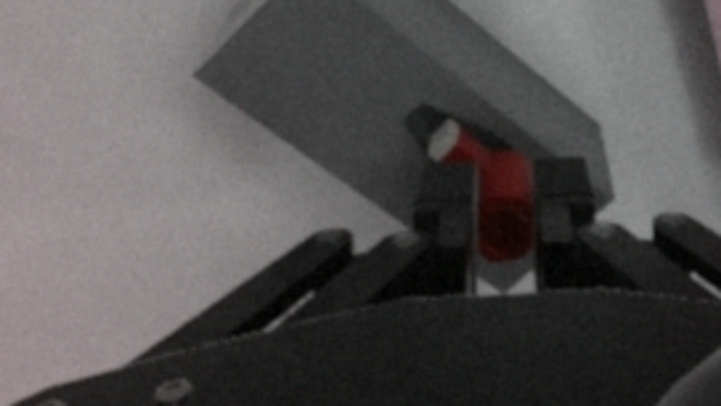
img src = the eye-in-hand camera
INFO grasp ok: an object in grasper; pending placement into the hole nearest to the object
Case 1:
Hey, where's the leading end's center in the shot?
[484, 165]

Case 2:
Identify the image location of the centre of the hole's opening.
[458, 147]

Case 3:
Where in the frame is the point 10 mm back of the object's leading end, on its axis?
[483, 197]

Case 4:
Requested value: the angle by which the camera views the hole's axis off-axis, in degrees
37°

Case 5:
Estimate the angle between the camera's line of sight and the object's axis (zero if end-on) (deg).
30°

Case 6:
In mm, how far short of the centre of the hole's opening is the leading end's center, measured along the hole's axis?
4.4 mm

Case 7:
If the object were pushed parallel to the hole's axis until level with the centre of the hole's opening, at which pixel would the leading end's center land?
[484, 149]

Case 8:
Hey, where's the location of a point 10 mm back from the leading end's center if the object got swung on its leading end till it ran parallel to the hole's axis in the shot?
[484, 204]

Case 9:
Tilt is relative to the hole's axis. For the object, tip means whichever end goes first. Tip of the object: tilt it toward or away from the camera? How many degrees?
Toward, 8°

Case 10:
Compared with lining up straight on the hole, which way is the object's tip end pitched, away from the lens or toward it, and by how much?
Away from the lens, 8°

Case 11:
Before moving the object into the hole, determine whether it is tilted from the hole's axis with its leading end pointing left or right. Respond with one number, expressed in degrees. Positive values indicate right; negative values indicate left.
1

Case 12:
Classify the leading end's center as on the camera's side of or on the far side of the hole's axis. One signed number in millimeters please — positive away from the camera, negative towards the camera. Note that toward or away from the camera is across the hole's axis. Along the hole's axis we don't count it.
0.4

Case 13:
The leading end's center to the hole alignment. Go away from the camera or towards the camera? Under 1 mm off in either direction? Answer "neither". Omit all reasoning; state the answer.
neither
